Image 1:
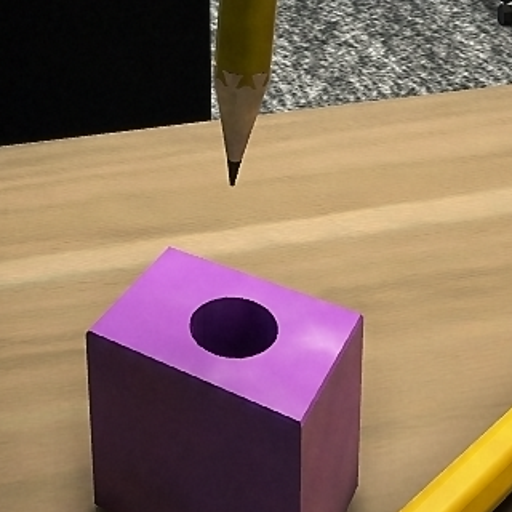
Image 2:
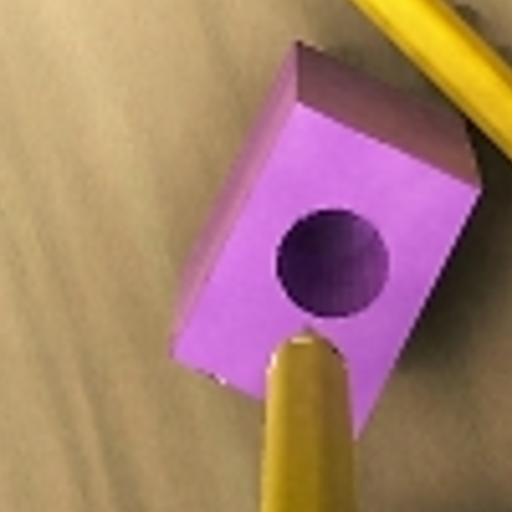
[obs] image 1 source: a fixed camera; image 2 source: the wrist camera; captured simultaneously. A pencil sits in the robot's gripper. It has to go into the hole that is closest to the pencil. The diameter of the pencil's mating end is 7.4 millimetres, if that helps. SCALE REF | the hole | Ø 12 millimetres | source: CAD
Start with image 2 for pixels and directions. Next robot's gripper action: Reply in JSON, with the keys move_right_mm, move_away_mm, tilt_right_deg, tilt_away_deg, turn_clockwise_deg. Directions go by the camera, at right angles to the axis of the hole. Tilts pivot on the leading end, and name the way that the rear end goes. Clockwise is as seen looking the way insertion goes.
{"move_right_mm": 2.8, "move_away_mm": 0.0, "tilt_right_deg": 0, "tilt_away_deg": 5, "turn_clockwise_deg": 0}
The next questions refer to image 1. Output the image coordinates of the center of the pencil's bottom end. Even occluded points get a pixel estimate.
(232, 184)
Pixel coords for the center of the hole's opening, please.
(233, 326)
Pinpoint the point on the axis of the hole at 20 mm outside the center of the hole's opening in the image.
(232, 194)
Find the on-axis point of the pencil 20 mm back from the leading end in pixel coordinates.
(244, 45)
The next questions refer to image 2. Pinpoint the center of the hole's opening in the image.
(332, 263)
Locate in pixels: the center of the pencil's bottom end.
(307, 328)
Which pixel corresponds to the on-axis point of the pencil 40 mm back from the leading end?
(309, 457)
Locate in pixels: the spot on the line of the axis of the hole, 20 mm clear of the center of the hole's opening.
(336, 328)
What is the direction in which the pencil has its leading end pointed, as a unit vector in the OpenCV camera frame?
[0.02, 0.00, 1.00]
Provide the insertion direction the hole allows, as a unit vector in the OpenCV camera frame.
[0.01, -0.08, 1.00]
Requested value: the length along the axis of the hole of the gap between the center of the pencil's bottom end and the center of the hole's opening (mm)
20 mm
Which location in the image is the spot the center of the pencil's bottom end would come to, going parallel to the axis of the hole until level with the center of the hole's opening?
(306, 264)
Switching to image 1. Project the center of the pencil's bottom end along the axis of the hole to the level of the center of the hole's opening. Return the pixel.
(232, 312)
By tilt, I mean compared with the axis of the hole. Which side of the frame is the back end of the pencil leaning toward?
Right
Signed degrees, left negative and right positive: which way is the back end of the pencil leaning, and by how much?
+4.7°
